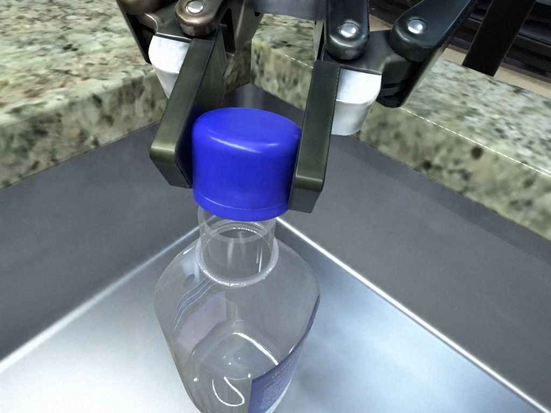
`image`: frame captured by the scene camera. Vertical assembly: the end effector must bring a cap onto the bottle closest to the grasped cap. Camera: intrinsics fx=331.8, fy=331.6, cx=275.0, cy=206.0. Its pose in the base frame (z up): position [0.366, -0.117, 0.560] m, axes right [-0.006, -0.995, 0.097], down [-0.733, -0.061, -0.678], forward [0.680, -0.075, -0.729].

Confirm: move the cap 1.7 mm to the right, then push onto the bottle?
Not yet. That move goes the wrong way. Swing the cap's tail end 3 degrees to the left and 14 degrees toward the viewer, pivoting on its lower end. Move the cap 1.7 mm to the left. Then slide it straight on.
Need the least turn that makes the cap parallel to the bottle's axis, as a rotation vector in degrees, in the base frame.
[-2, -14, 0]
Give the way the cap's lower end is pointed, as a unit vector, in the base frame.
[-0.25, 0.04, -0.97]
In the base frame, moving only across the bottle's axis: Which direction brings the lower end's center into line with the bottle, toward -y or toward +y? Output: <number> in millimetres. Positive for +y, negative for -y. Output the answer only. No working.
1.7
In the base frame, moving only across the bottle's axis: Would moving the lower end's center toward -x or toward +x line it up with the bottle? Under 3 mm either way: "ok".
ok
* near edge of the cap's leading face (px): (244, 222)
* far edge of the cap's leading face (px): (243, 170)
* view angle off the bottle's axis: 42 degrees
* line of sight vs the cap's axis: 59 degrees
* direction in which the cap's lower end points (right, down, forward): [-0.13, 0.84, 0.53]
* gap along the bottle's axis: 8.9 mm
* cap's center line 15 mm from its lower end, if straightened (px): (245, 153)
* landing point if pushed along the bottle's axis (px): (243, 212)
